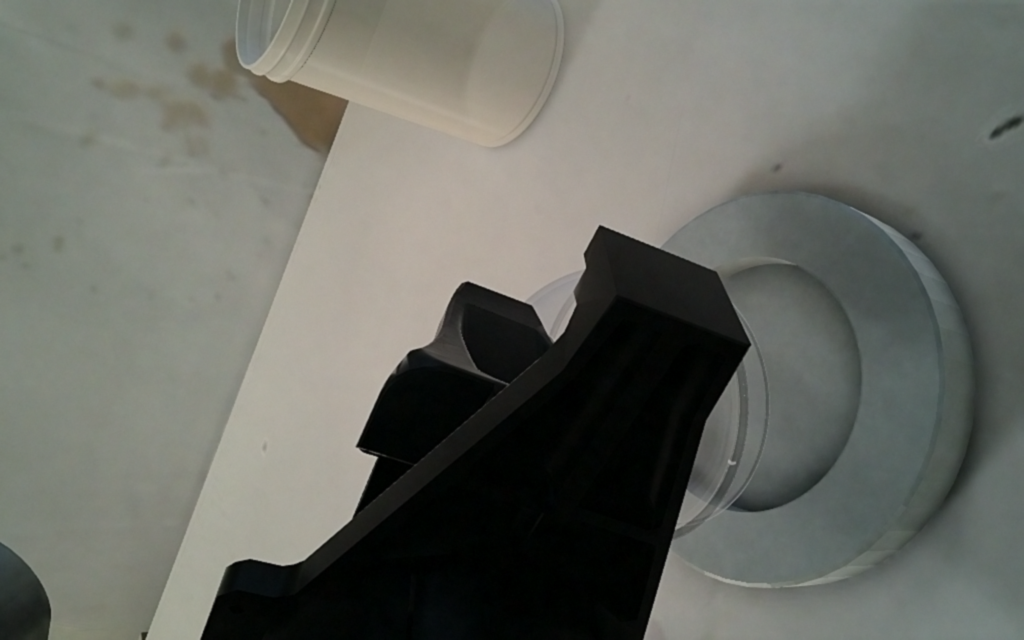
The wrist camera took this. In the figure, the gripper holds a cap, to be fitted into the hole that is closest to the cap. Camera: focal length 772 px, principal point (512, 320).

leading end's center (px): (662, 398)
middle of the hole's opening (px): (739, 381)
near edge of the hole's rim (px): (860, 399)
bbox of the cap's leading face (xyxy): [579, 274, 770, 526]
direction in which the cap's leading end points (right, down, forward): [0.80, 0.05, 0.60]
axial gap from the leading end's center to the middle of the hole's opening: 28 mm
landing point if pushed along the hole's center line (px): (717, 406)
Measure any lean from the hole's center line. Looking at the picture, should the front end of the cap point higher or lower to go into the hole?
lower
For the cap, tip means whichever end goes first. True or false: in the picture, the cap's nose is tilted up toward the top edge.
True
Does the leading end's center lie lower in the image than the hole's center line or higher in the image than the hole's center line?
lower
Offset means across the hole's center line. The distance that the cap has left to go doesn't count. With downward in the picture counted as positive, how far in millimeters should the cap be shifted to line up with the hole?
-10 mm
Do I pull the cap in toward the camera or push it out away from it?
Pull it in toward the camera, 7 mm.
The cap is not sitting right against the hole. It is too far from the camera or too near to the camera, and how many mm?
Too far from the camera, by 7 mm.
